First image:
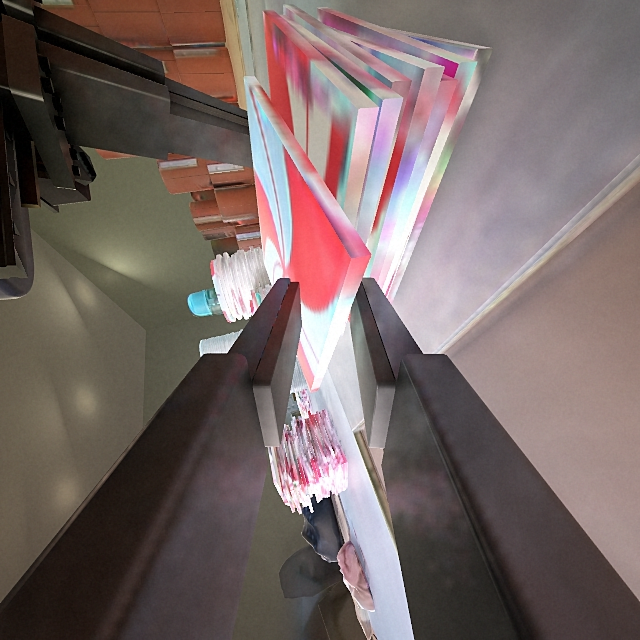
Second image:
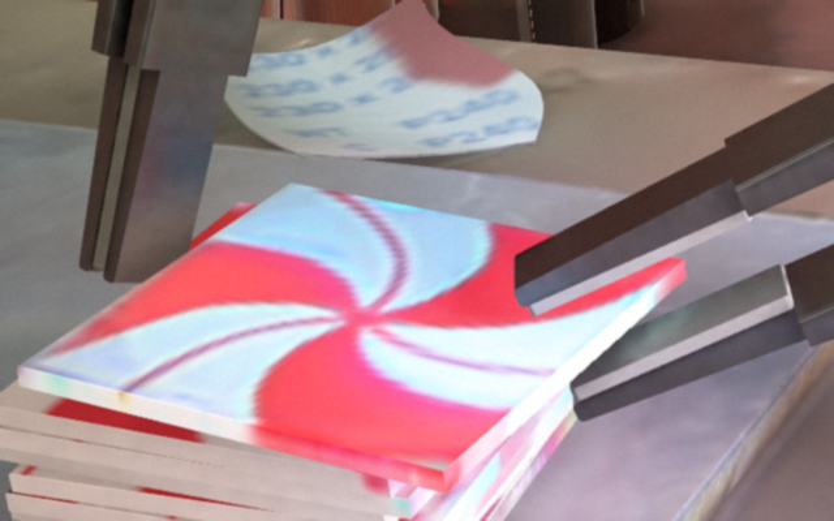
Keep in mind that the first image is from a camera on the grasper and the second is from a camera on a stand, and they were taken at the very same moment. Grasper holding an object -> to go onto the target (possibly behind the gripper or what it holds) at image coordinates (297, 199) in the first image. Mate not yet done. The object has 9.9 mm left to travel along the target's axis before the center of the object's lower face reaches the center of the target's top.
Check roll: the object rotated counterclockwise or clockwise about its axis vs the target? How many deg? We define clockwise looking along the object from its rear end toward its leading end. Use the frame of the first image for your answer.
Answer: 1 degree clockwise

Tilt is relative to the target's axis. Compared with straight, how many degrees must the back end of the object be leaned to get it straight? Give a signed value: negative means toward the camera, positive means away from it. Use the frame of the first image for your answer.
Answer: +4°

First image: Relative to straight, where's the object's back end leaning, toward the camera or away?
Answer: It's leaning toward the camera.

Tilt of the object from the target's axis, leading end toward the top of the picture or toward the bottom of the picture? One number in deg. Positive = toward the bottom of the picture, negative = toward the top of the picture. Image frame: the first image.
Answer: 1

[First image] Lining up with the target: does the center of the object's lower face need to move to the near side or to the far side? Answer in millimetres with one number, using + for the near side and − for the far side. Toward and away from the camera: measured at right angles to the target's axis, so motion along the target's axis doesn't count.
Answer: -9.6

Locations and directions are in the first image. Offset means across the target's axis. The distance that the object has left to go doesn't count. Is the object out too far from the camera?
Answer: No
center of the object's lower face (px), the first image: (291, 260)
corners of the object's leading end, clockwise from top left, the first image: (255, 76), (371, 254), (318, 390), (269, 261)
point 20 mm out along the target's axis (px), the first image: (255, 205)
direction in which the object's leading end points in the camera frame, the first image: [0.93, -0.25, 0.28]
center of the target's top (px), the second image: (305, 324)
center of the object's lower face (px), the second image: (360, 331)
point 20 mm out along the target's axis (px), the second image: (292, 242)
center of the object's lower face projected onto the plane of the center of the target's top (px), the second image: (366, 372)
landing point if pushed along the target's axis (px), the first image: (312, 256)

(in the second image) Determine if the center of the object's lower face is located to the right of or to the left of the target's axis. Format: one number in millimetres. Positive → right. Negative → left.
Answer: 11.1

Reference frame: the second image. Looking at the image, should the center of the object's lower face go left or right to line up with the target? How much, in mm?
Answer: 11.1 mm left

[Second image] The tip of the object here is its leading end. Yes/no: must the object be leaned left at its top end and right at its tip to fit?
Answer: yes

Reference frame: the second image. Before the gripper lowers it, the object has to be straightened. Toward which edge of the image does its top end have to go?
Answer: Left
